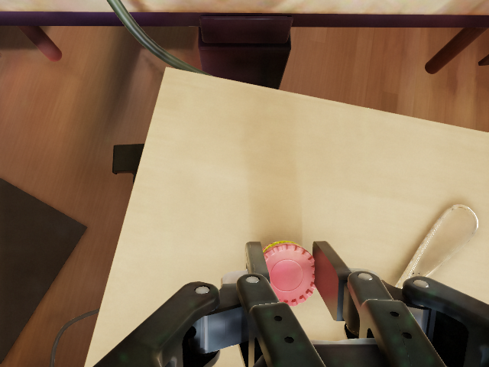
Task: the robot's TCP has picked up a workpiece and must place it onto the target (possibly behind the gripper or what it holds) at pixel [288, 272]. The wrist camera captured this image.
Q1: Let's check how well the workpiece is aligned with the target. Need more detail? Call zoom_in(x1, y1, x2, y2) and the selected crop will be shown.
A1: zoom_in(200, 200, 330, 330)
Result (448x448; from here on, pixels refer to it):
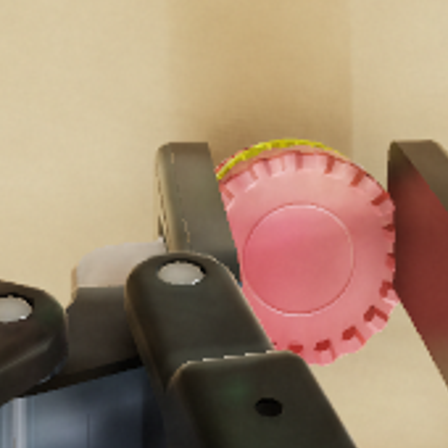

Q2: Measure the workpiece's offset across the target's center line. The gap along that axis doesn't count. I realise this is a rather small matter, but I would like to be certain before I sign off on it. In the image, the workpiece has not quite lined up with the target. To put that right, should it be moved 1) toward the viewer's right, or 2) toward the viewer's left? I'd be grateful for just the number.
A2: 1

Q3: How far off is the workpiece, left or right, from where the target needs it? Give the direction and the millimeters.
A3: 3 mm left
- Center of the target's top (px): x=303, y=250
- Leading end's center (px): x=294, y=250
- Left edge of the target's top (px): x=200, y=250
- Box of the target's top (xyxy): [201, 145, 405, 357]
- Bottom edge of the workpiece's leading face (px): x=292, y=355
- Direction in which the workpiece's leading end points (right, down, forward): [-0.06, -0.06, 1.00]

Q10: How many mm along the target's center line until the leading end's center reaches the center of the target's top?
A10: Can't tell exactly from nearly end-on: roughly 0 to 14 mm. A look from the side would help.
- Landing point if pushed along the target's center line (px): x=285, y=246
